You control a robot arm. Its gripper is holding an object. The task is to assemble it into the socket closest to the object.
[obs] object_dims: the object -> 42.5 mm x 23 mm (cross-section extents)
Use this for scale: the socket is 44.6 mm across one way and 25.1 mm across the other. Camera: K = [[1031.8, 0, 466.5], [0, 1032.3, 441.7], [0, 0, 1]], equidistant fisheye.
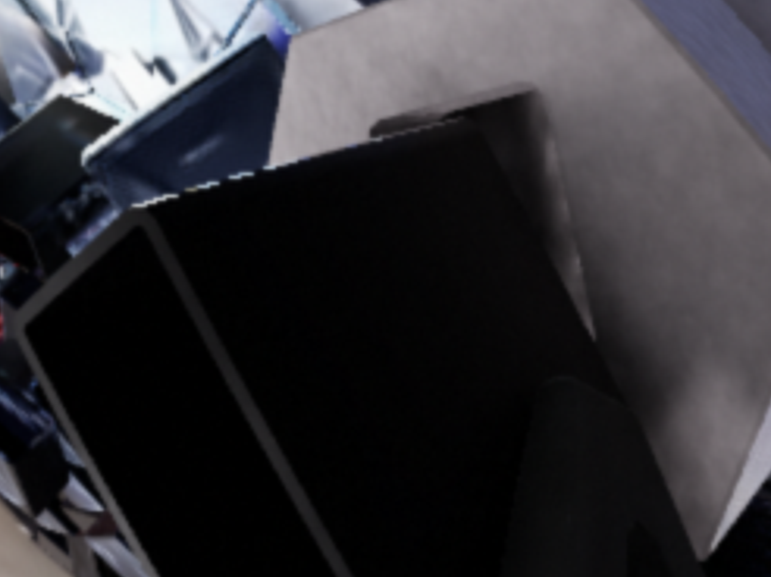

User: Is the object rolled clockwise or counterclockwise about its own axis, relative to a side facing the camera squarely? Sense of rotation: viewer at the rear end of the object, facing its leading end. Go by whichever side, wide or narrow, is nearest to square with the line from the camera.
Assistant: Clockwise
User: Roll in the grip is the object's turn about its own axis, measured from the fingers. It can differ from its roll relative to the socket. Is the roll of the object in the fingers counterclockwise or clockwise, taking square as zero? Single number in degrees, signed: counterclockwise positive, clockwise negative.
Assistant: 5
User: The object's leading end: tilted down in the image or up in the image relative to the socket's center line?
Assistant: Up
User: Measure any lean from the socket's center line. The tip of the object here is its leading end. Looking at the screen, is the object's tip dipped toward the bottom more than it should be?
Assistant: No
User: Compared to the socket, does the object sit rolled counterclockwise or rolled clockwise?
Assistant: Counterclockwise
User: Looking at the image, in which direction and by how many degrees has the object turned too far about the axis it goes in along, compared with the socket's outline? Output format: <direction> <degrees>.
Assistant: counterclockwise 16
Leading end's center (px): [486, 313]
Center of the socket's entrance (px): [487, 281]
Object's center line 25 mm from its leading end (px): [369, 384]
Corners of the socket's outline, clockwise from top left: [364, 124], [538, 76], [617, 451], [443, 460]
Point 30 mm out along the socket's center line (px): [334, 342]
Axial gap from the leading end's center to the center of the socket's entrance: 3 mm
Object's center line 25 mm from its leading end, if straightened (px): [361, 370]
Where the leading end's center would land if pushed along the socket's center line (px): [498, 308]
